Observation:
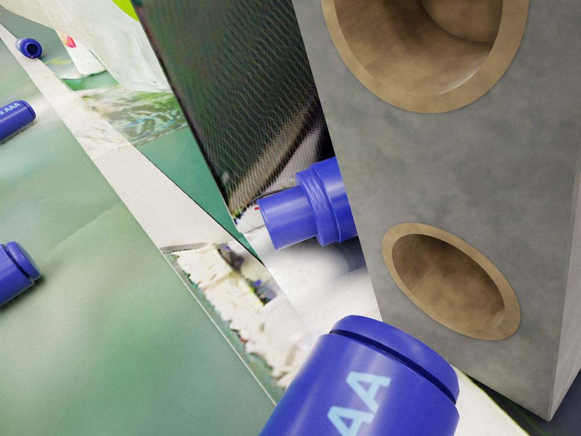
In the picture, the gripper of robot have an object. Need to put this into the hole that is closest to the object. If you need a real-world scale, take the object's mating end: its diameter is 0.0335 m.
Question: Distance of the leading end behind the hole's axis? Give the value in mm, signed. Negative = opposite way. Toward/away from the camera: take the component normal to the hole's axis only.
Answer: -15

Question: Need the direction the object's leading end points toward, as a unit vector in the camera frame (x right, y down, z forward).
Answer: [0.52, -0.74, 0.42]

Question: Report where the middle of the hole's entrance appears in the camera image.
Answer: (442, 282)

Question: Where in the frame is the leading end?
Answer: (397, 347)

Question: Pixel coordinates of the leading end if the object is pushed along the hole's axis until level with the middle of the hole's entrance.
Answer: (469, 262)

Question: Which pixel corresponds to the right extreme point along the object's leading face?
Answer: (457, 382)

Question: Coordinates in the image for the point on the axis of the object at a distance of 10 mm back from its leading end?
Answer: (378, 388)

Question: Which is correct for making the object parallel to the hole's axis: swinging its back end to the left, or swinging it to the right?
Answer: left

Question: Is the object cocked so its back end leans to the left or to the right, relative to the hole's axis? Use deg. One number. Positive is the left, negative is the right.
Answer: -13

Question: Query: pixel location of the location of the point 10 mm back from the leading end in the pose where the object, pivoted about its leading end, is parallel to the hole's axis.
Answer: (369, 381)

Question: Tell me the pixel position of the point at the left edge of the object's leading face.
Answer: (342, 315)

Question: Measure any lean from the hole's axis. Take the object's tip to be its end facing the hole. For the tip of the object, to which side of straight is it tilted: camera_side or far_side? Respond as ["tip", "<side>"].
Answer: ["tip", "camera_side"]

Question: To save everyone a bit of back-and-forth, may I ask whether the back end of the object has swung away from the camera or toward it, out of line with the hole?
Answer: Away
